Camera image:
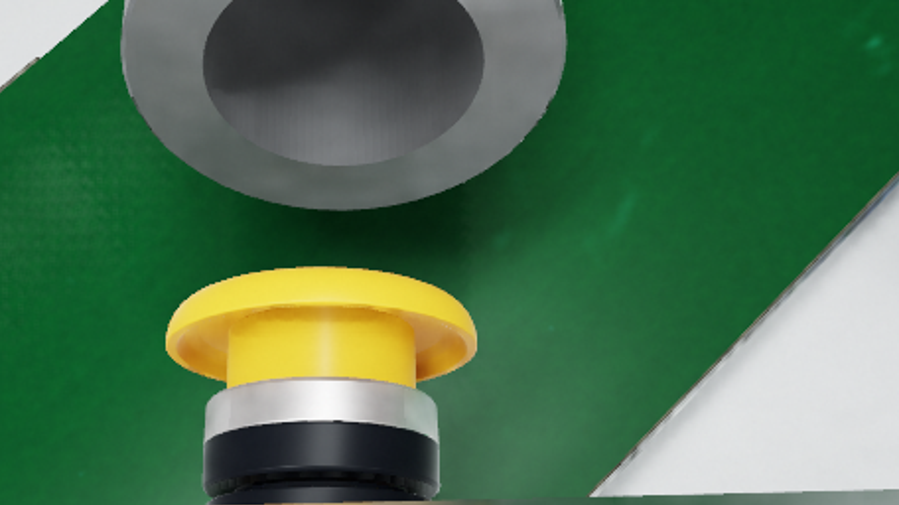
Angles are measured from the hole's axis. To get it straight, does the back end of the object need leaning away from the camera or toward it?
Toward the camera
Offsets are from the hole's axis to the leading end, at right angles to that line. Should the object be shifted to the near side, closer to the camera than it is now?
Yes
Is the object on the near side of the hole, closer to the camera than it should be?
No
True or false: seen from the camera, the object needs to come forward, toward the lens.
True
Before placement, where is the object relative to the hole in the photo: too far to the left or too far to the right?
It's too far to the left.
